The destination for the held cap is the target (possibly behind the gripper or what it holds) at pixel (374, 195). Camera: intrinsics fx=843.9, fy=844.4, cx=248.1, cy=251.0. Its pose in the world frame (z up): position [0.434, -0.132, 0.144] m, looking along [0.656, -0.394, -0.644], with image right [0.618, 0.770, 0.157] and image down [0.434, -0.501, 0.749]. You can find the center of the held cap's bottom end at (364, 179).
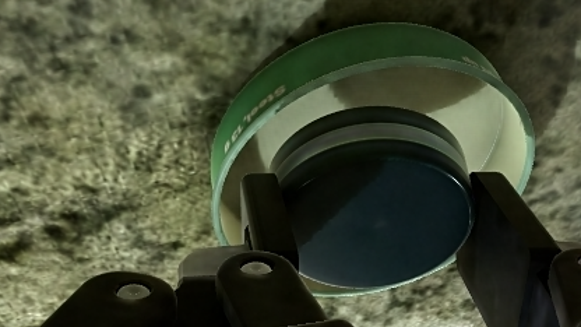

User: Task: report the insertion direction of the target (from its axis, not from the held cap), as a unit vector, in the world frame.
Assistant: [0.00, 0.00, -1.00]
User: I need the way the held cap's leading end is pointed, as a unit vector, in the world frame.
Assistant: [0.07, 0.13, -0.99]
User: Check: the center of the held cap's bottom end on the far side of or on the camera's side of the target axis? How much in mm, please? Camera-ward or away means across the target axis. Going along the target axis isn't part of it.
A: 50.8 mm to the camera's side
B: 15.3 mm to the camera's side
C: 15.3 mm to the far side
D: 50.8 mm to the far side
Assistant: B
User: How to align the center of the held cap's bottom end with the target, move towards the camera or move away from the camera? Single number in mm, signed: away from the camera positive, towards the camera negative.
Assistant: 15.3
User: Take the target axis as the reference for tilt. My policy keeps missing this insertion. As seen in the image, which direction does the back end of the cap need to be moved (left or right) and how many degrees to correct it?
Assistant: Right, 8 degrees
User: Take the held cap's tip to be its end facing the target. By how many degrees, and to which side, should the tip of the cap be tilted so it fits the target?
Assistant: 8° to the left
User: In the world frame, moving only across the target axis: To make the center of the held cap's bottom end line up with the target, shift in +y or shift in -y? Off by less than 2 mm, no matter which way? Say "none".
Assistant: -y
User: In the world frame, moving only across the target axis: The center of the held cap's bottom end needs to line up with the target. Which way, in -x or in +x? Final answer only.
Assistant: +x
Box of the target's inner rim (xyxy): [220, 68, 528, 292]
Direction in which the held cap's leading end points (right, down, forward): [-0.01, -0.77, 0.64]
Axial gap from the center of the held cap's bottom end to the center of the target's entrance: 8.6 mm
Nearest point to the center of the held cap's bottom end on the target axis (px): (384, 223)
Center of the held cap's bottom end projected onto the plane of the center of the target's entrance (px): (354, 151)
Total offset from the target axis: 15.3 mm
